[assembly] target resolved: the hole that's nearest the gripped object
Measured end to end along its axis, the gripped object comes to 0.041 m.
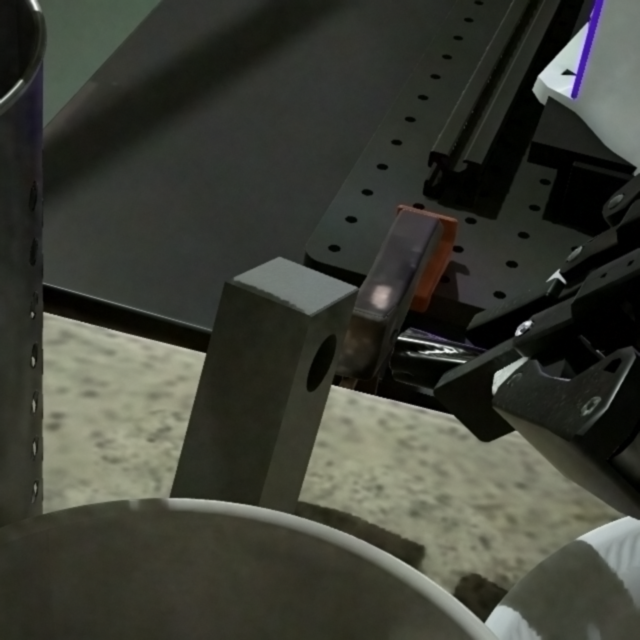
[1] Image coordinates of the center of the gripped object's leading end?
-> [400, 353]
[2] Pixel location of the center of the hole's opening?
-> [321, 363]
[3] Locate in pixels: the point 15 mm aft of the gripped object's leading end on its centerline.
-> [448, 367]
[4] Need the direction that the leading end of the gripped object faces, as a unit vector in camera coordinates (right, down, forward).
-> [-0.86, -0.25, 0.44]
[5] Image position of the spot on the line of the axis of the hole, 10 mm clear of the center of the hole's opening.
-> [353, 376]
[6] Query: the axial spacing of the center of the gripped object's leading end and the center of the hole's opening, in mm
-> 19.2 mm
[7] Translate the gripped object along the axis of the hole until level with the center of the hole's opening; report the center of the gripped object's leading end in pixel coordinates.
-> [339, 328]
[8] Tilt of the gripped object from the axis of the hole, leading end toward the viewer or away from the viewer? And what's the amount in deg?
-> away, 9.8°
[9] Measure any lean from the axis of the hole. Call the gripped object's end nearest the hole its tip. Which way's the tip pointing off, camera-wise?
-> Away from the camera.
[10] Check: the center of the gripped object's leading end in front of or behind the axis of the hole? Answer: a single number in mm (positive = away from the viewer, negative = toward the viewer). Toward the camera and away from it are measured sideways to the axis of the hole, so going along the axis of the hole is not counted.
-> +3.7
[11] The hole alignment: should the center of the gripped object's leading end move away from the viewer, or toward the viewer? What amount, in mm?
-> toward, 3.7 mm
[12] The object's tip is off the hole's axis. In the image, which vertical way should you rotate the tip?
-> Up
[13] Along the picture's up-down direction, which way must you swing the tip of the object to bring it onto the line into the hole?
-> Upward
